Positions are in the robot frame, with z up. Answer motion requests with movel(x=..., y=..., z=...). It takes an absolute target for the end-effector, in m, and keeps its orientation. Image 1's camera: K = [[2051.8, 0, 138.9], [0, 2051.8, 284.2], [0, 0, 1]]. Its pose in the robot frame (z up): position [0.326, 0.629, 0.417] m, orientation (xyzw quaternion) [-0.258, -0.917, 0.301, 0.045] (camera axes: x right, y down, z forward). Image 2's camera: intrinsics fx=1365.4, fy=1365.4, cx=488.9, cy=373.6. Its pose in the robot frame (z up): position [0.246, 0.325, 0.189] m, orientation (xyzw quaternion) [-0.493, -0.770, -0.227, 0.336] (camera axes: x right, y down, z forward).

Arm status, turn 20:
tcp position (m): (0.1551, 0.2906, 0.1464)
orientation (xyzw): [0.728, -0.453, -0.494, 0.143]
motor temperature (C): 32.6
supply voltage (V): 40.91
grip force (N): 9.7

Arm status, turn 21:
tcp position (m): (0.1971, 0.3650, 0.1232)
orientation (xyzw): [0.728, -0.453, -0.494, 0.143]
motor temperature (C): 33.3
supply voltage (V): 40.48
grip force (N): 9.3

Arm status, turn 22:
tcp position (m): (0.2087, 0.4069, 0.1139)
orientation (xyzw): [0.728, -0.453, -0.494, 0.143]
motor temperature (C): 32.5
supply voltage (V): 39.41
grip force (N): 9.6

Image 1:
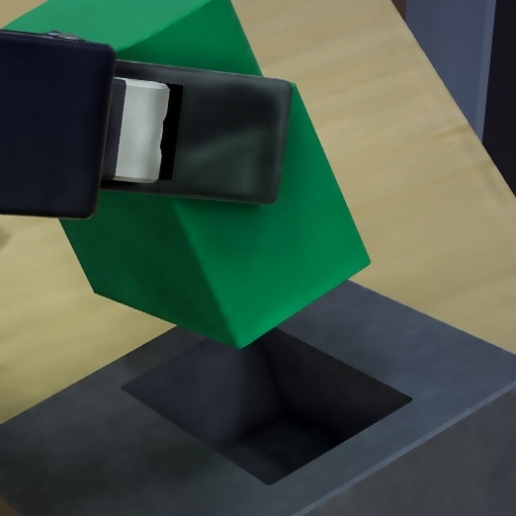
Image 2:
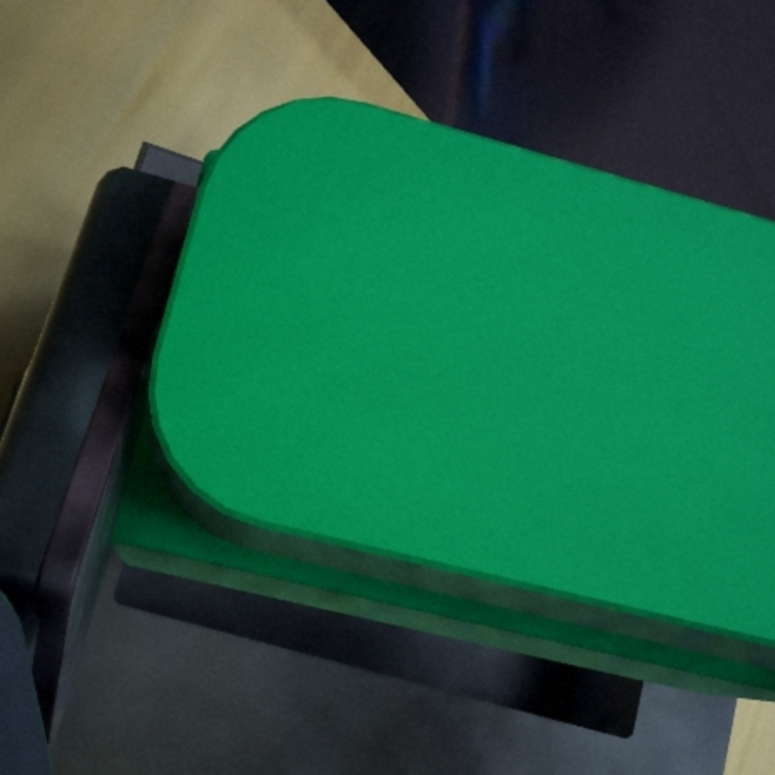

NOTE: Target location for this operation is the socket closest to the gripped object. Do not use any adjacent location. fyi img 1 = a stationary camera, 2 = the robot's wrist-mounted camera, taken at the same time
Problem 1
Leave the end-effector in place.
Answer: movel(x=0.2087, y=0.4069, z=0.1139)
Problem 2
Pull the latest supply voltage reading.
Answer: 39.41 V
